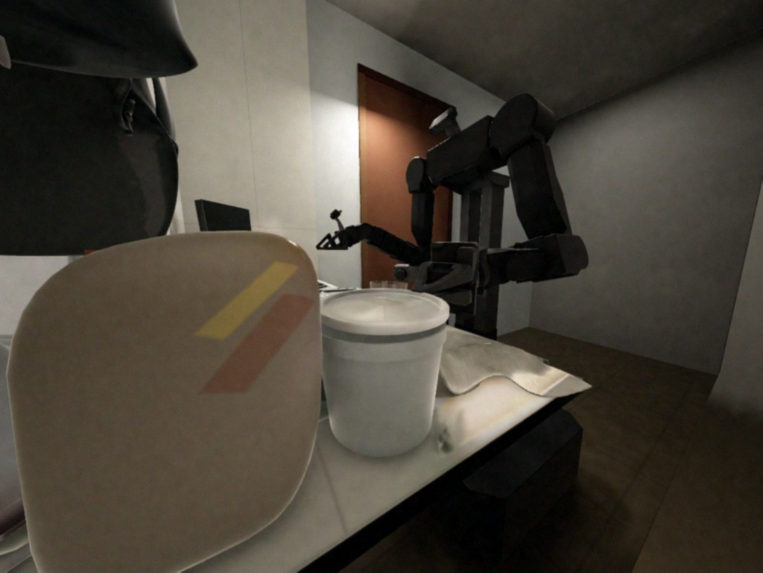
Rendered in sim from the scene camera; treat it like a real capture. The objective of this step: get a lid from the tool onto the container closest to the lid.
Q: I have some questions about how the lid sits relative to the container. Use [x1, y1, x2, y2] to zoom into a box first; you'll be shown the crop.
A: [230, 180, 500, 450]
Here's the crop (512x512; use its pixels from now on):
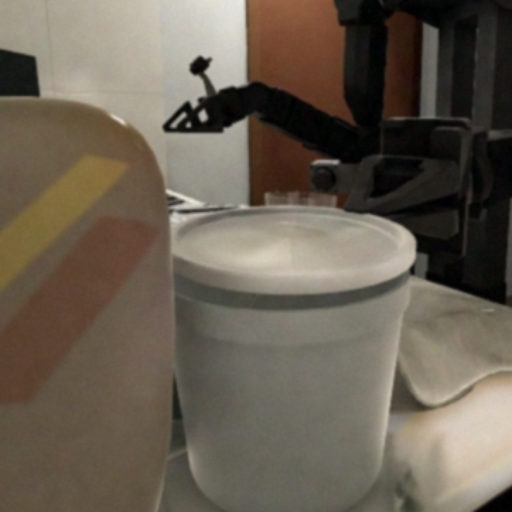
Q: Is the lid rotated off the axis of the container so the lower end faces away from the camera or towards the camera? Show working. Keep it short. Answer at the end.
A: If it were straight, the lid would be seen about 76° from end-on
It's seen about 73° from end-on
Its top leans 76 - 73 = 3° towards the camera, so its lower end points away from the camera
Answer: away
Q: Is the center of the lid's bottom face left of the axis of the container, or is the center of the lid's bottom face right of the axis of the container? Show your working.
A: Lower end at [288, 244], container at [284, 263]
Gap along the axis ≈ 6.9 mm
Pushed straight on, it lands at [288, 257]
Its miss has a component of 4.7 px right
Scale that way ≈ 2.1 px/mm
Offset = 4.7 / 2.1 = 2.2 mm
Answer: right
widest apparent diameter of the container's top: 252 px
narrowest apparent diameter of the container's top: 75 px
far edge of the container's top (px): [284, 236]
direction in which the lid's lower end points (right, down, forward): [0.00, 0.98, 0.20]
